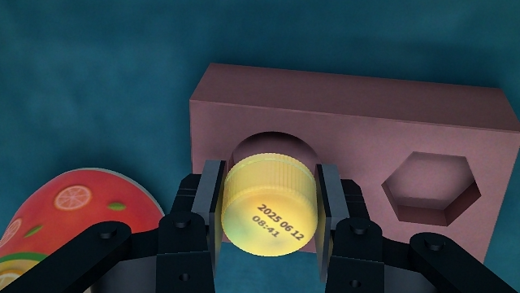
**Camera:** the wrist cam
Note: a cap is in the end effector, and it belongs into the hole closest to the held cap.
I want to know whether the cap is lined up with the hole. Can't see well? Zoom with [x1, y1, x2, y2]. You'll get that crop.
[180, 70, 390, 280]
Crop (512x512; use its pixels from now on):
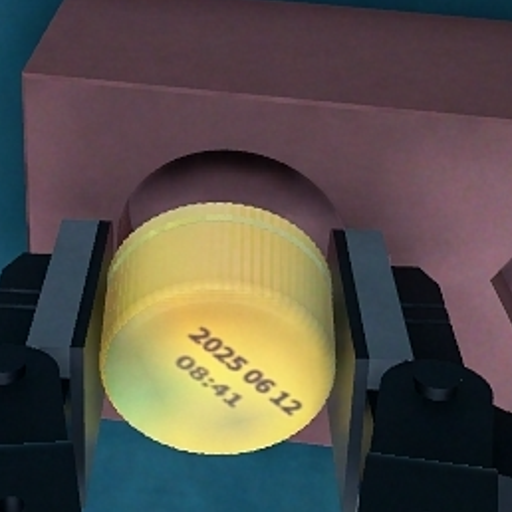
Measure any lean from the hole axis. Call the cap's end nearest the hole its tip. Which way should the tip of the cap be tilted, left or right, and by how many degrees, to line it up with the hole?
Right, 7.4 degrees
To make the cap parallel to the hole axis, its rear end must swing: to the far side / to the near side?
near side
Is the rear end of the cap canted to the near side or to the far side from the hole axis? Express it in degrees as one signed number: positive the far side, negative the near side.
4.7
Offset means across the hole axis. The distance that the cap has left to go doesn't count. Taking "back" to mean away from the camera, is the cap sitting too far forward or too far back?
too far forward
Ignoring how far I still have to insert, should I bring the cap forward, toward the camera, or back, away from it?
I should bring it back.
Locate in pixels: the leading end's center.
[219, 291]
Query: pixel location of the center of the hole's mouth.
[231, 252]
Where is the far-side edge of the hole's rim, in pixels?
[211, 343]
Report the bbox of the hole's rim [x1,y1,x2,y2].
[116, 149, 349, 346]
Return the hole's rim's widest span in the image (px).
234
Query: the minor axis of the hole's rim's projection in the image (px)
194
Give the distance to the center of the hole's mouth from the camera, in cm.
20.4 cm
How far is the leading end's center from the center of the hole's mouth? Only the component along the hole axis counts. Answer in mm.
16 mm
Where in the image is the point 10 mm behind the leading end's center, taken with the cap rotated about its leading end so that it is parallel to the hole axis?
[209, 335]
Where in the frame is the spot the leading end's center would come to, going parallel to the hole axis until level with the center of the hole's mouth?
[233, 227]
